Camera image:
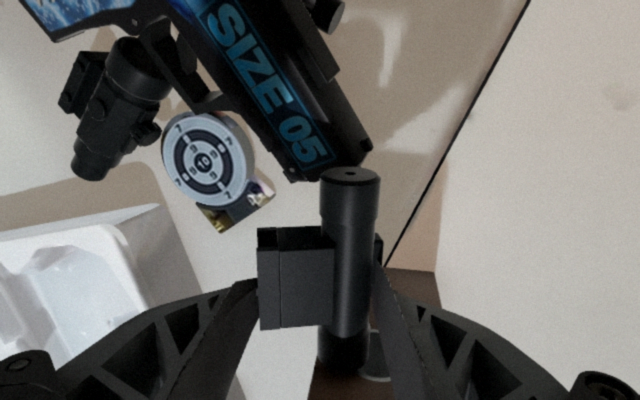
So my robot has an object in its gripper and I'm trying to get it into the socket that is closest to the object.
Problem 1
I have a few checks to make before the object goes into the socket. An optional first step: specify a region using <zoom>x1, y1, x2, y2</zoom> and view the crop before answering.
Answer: <zoom>170, 90, 480, 400</zoom>
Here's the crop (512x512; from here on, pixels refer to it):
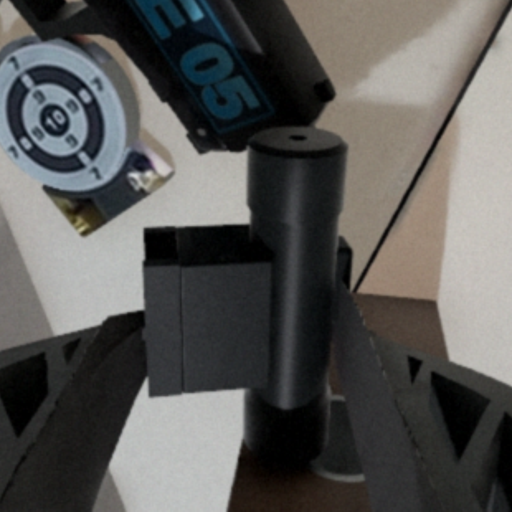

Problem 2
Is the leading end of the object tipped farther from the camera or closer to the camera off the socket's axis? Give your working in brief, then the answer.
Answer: If it were straight, the object would be seen about 46° from end-on
It's seen about 48° from end-on
Its rear end leans 48 - 46 = 2° farther from the camera, so its leading end points closer to the camera
Answer: closer

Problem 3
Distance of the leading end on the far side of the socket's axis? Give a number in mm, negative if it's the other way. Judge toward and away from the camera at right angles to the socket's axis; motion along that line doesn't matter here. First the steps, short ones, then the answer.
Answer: Leading end at [285, 437], socket at [341, 434]
Gap along the axis ≈ 1.4 mm
Pushed straight in, it lands at [284, 443]
Its miss has a component of 15.1 px closer to the camera
Scale that way ≈ 3.55 px/mm
Offset = 15.1 / 3.55 = 4.3 mm
Answer: -4.3
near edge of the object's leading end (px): [281, 469]
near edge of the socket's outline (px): [340, 474]
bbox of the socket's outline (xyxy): [291, 399, 393, 475]
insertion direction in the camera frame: [-0.02, 0.93, 0.37]
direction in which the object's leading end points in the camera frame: [-0.01, 0.94, 0.34]
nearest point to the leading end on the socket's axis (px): [342, 429]
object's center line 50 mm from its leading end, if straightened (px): [296, 217]
